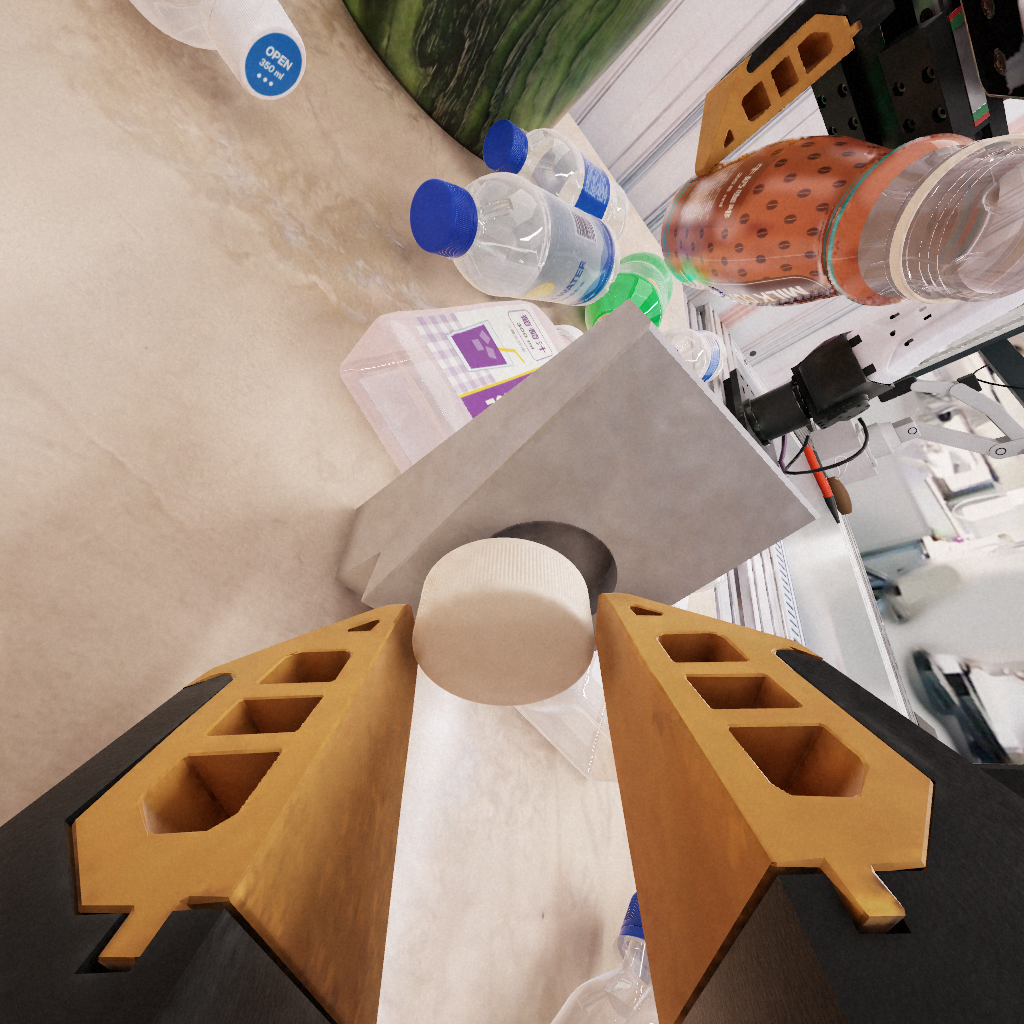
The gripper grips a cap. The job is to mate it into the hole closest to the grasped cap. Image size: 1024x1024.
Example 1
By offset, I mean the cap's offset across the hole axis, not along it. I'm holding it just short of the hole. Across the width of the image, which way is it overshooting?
To the left.
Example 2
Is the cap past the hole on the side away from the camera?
No
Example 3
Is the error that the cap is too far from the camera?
No
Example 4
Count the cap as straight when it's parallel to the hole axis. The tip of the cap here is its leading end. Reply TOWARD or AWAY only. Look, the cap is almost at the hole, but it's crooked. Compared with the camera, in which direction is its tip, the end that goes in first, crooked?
AWAY
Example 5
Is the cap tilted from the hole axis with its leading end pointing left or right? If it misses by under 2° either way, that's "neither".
neither
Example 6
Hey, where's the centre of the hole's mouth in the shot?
x=542, y=580
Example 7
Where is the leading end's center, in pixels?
x=505, y=603
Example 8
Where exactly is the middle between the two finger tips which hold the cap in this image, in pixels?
x=502, y=620
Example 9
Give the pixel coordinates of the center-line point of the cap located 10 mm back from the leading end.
x=503, y=639
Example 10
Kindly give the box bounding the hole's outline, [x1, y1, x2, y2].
[468, 520, 617, 629]
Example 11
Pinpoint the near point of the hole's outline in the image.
x=544, y=520
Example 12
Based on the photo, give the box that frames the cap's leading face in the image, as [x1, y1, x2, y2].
[422, 536, 587, 657]
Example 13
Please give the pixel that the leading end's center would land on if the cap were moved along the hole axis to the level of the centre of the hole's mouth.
x=507, y=564
